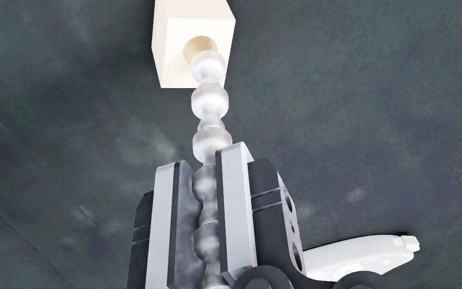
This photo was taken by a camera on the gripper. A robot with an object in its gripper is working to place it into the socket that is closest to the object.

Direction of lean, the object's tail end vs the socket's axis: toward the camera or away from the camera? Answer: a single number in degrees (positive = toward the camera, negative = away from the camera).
-4

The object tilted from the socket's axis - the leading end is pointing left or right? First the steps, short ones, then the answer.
Leading end at x=208, y=63
50 mm back along its center line: x=214, y=188
If it were straight, that would be at x=247, y=170
The difference has a component of 38.0 px left
At about 3.98 px/mm, that's 38.0 / 3.98 = 9.5 mm
Its tail end leans asin(9.5 / 50) = 11° that way, so its leading end points right
So: right

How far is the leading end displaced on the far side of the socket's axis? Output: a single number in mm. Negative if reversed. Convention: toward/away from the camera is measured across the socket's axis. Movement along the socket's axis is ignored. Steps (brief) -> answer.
Leading end at x=208, y=63, socket at x=200, y=51
Gap along the axis ≈ 9.9 mm
Pushed straight in, it lands at x=202, y=47
Its miss has a component of 3.5 px toward the camera
Scale that way ≈ 2.61 px/mm
Offset = 3.5 / 2.61 = 1.3 mm
So: -1.3

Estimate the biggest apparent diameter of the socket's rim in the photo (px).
36 px

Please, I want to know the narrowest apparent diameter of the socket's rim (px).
30 px

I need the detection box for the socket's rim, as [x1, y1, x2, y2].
[182, 35, 217, 66]

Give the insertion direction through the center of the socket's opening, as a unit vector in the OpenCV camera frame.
[-0.23, -0.64, 0.74]

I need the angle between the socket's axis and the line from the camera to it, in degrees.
33°

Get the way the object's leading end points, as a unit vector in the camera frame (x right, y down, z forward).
[-0.06, -0.73, 0.68]
